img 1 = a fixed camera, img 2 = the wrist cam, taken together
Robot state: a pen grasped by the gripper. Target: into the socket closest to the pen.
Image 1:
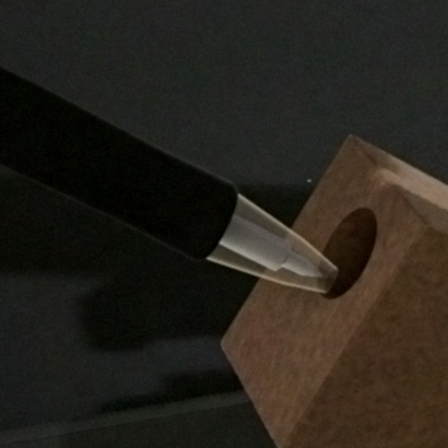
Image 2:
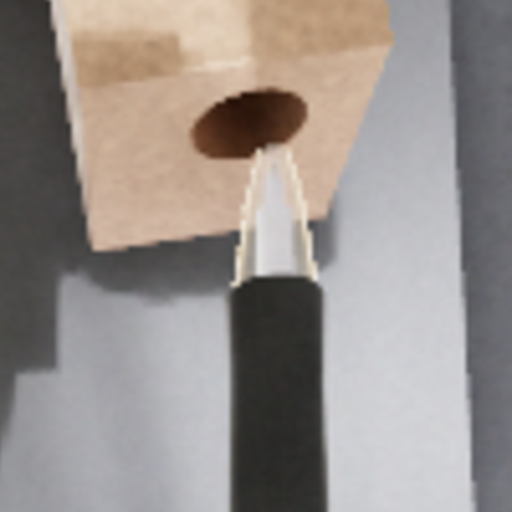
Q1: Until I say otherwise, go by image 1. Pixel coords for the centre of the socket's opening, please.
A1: (346, 253)
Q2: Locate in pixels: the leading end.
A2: (330, 280)
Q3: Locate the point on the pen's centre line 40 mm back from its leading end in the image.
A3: (57, 143)
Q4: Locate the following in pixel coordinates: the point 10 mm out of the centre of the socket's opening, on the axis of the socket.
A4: (285, 223)
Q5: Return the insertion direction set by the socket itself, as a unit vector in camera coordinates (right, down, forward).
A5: [0.77, 0.36, 0.53]
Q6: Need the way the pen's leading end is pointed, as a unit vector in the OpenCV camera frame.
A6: [0.83, 0.41, 0.38]
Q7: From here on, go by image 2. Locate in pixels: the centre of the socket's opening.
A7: (249, 126)
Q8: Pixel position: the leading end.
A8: (273, 152)
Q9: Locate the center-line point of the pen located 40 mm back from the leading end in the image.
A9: (278, 488)
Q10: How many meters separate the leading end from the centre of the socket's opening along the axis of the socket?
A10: 0.0014 m
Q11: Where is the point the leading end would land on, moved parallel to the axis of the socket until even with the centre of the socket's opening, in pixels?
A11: (271, 140)
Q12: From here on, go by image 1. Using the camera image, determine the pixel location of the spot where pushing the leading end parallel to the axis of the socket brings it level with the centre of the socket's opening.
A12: (339, 284)
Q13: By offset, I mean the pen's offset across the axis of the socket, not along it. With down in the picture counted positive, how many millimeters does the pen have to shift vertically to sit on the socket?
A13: -4.2 mm
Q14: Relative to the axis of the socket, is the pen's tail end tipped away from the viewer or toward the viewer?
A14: away
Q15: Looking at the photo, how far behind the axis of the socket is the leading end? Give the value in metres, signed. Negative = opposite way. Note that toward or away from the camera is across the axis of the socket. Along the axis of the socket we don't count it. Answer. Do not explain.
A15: -0.0021
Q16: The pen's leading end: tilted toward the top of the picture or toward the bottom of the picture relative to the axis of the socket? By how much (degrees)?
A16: down, 0.7 degrees
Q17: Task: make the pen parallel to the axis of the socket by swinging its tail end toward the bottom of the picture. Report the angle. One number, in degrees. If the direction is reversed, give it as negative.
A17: 0.7
